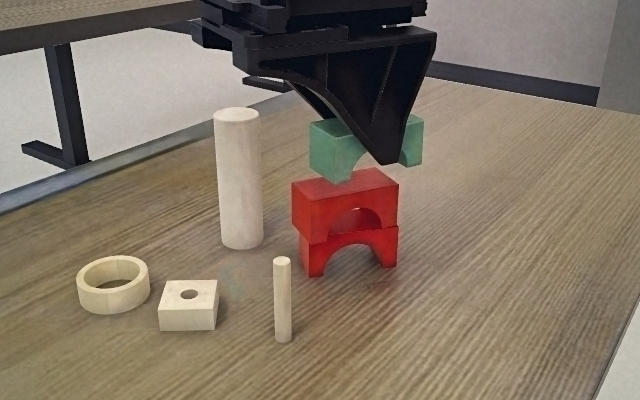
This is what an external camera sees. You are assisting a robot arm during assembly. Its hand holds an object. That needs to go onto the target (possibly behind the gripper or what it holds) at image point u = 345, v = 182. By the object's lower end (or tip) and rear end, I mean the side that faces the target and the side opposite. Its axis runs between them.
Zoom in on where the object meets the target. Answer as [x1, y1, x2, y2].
[210, 40, 500, 330]
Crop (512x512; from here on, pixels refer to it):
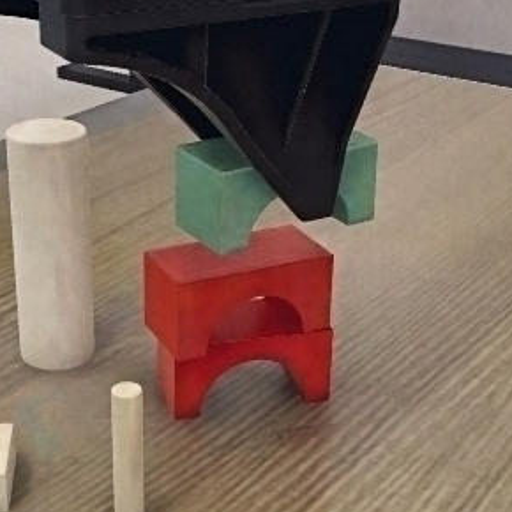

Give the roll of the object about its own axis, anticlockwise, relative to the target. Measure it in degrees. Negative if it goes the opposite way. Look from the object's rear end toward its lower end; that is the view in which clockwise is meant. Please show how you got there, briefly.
Across its lower end, its midline runs from (196, 241) to (348, 206)
Matched to the target, that would run from (193, 239) to (352, 208)
So it's rolled about 4° anticlockwise
=> +4

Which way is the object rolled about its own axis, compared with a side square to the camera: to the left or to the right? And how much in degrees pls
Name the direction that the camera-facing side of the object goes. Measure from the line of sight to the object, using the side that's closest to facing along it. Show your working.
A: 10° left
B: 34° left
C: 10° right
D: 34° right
Across its lower end, its midline runs from (196, 241) to (348, 206)
Square to the camera, that would run from (185, 220) to (366, 225)
So it's rolled about 34° to the right
=> D

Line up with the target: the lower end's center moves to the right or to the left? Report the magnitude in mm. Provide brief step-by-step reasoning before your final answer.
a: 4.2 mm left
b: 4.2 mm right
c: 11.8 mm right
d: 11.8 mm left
Lower end at (275, 223), target at (239, 252)
Gap along the axis ≈ 12.7 mm
Pushed straight on, it lands at (273, 257)
Its miss has a component of 34.5 px to the right
Scale that way ≈ 2.93 px/mm
Offset = 34.5 / 2.93 = 11.8 mm
=> d

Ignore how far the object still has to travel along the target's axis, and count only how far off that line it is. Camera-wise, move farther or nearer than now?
Farther
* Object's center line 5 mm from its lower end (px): (275, 209)
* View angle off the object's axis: 67°
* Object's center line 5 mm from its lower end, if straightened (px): (275, 209)
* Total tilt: 1°
